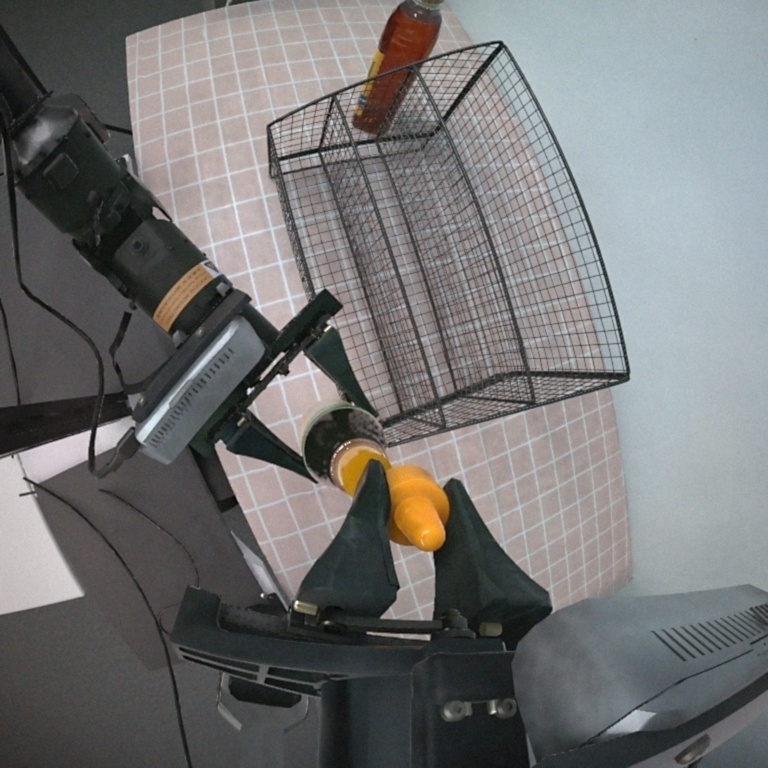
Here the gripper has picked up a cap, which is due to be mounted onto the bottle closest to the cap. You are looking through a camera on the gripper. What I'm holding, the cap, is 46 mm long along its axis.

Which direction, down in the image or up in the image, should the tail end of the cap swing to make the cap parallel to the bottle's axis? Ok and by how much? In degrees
up, 1°
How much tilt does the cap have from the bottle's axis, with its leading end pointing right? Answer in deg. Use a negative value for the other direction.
6
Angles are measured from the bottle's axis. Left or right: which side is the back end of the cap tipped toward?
Left
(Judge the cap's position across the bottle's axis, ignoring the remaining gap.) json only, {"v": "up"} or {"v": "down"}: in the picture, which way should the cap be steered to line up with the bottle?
{"v": "up"}
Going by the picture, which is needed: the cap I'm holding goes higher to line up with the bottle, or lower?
higher
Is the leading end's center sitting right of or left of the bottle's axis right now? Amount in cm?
right, 1.22 cm
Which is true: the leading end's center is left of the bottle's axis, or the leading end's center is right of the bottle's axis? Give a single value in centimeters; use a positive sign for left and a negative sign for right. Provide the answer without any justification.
-1.22
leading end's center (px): (404, 498)
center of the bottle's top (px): (368, 477)
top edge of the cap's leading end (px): (405, 464)
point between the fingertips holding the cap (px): (410, 483)
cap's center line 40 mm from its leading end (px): (426, 534)
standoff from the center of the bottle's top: 1.93 cm
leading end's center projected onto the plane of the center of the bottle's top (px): (392, 486)
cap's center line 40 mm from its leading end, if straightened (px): (439, 531)
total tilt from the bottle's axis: 7°
